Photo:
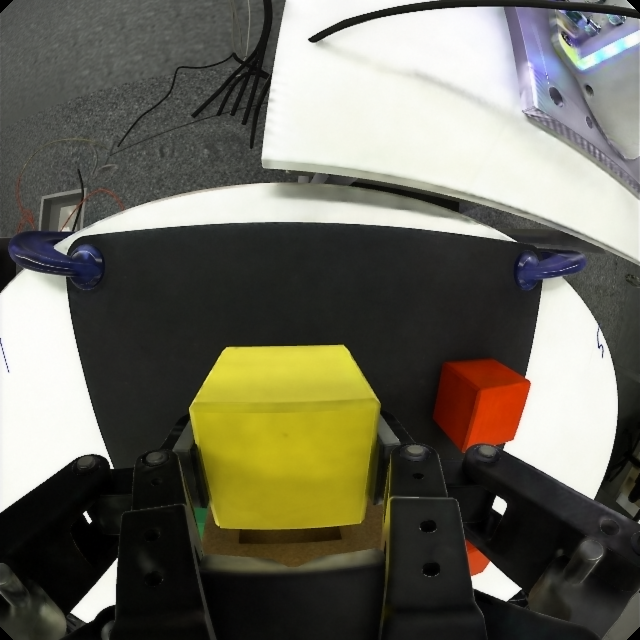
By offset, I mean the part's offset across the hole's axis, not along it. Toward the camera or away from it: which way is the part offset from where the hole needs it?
Toward
